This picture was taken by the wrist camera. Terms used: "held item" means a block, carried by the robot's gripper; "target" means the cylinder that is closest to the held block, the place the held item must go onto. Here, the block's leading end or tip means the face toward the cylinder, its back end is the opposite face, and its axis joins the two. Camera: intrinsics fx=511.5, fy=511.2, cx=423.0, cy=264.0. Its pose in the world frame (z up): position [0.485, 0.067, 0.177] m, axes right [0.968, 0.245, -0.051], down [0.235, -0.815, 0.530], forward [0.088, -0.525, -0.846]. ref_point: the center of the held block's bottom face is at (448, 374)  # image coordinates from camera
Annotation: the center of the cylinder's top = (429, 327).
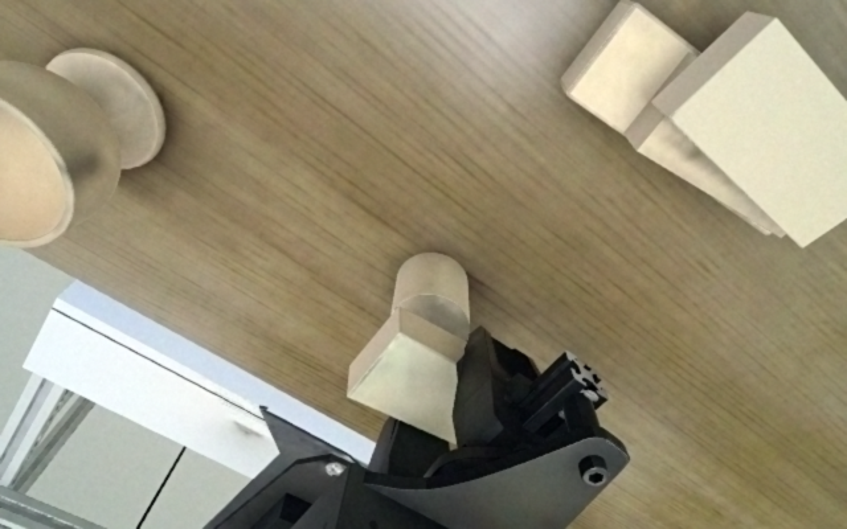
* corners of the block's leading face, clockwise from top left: (398, 304), (542, 381), (488, 431), (348, 366)
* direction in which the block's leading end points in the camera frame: [-0.05, -0.51, 0.86]
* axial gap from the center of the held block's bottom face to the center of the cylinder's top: 16.3 mm
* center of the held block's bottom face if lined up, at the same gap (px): (427, 357)
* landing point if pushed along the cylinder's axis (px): (448, 342)
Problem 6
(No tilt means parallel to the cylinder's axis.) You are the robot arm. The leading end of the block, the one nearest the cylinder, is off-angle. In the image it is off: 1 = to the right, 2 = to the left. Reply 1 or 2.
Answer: 2
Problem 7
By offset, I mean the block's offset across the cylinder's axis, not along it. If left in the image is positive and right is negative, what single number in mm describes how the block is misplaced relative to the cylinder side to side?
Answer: -7.2 mm
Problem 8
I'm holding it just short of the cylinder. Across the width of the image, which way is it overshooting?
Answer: To the right.
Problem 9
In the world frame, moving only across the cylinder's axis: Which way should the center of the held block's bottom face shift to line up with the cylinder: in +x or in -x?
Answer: -x
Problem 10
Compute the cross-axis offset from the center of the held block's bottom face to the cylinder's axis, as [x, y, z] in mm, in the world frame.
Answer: [-8.6, 5.2, 0.0]
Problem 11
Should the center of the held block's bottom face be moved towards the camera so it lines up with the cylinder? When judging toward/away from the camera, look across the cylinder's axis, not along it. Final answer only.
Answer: yes
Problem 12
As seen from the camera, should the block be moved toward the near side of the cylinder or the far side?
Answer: near
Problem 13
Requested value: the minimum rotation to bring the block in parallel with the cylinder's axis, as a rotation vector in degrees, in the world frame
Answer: [3, -5, 0]
